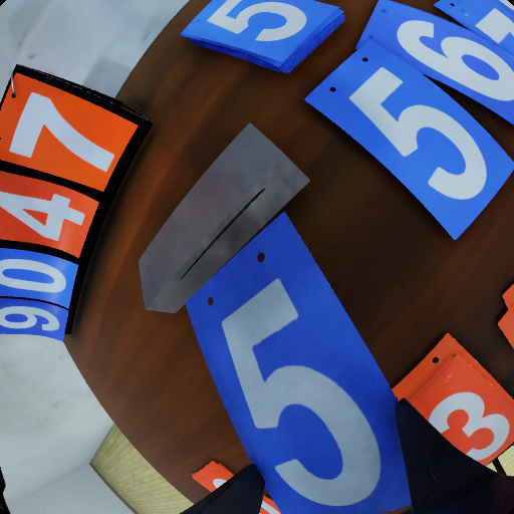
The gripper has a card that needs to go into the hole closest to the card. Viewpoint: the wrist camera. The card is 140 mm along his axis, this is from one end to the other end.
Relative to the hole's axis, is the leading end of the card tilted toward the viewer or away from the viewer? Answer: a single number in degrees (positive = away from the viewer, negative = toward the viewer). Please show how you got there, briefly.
If it were straight, the card would be seen about 54° from end-on
It's seen about 58° from end-on
Its tail end leans 58 - 54 = 4° away from the viewer, so its leading end points toward the viewer
Answer: -4

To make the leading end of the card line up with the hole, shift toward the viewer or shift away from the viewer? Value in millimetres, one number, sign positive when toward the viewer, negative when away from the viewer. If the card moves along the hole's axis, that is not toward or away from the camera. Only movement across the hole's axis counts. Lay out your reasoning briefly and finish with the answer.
Leading end at (225, 262), hole at (216, 238)
Gap along the axis ≈ 20.5 mm
Pushed straight in, it lands at (214, 234)
Its miss has a component of 4.1 px toward the viewer
Scale that way ≈ 1.19 px/mm
Offset = 4.1 / 1.19 = 3.4 mm
Answer: -3.4

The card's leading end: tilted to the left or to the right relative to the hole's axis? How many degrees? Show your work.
Leading end at (225, 262)
50 mm back along its center line: (269, 352)
If it were straight, that would be at (265, 352)
The difference has a component of 3.3 px to the right
At about 2.38 px/mm, that's 3.3 / 2.38 = 1.4 mm
Its tail end leans asin(1.4 / 50) = 2° that way, so its leading end points to the left
Answer: left, 2°

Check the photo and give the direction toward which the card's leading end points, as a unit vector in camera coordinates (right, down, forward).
[-0.42, -0.76, 0.50]

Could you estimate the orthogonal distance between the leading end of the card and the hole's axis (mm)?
3.4 mm
